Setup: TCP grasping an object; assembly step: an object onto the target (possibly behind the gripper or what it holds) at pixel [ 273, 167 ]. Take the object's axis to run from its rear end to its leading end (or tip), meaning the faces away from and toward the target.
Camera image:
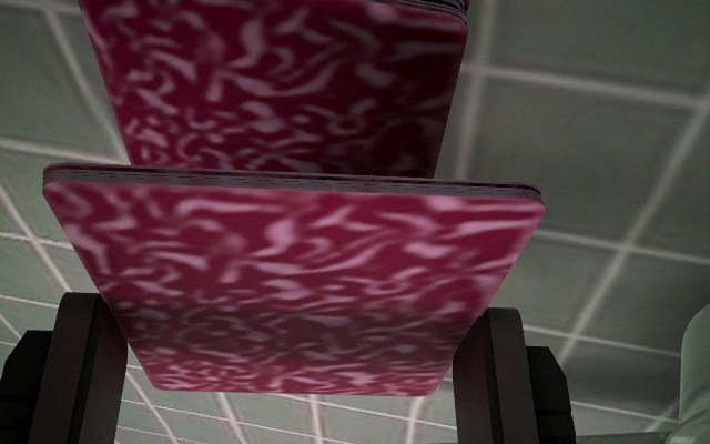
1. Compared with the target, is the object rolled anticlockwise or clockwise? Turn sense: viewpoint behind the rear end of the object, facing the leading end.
clockwise
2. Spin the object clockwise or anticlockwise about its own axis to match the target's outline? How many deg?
anticlockwise, 2 deg
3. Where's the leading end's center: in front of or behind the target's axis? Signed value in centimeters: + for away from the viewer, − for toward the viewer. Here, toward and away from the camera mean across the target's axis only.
-0.37
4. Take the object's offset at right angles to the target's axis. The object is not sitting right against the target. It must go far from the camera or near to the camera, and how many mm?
Far from the camera, by 3.7 mm.
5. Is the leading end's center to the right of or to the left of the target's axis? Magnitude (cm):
right, 0.98 cm
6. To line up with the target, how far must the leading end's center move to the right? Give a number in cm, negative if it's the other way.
-0.98
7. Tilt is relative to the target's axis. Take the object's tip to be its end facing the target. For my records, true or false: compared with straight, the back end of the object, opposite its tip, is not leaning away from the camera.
False
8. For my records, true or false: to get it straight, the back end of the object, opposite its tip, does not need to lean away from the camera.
True
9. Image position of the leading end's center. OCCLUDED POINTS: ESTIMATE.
(293, 309)
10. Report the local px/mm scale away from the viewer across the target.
3.0
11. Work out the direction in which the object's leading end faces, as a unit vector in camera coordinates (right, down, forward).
[0.01, -0.89, 0.45]
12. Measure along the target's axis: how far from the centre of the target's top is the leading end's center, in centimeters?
2.74 cm
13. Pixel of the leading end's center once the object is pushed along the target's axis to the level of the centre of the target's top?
(329, 171)
